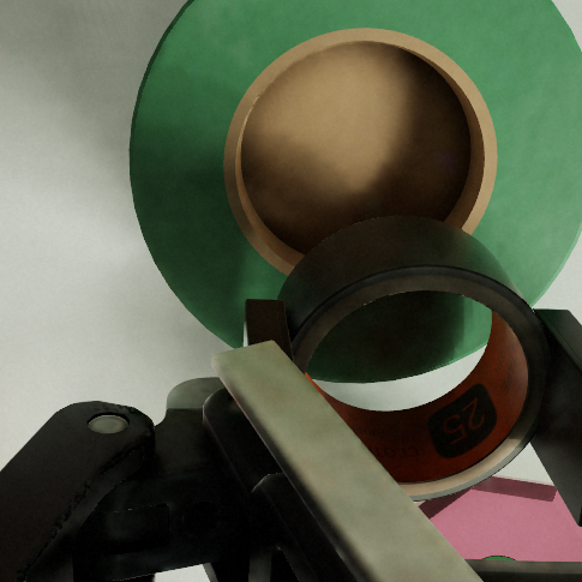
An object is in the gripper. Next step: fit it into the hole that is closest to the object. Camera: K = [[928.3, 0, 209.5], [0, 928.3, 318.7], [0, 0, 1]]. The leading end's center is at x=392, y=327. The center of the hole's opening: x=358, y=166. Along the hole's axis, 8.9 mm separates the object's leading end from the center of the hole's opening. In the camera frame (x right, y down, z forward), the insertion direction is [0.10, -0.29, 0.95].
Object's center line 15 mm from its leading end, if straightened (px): x=399, y=352
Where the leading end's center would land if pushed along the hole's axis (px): x=388, y=314
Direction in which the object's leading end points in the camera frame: [0.02, -0.42, 0.91]
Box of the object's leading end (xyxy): [271, 214, 514, 428]

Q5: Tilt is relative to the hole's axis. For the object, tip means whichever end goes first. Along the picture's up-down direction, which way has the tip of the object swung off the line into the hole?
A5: Upward

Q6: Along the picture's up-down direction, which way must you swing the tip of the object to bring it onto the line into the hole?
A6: Downward

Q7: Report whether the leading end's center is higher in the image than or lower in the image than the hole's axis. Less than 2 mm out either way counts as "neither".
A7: Lower

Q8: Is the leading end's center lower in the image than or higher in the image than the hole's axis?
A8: Lower

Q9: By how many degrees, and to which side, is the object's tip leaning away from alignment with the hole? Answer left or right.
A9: 5 degrees, left
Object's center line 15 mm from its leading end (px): x=405, y=363
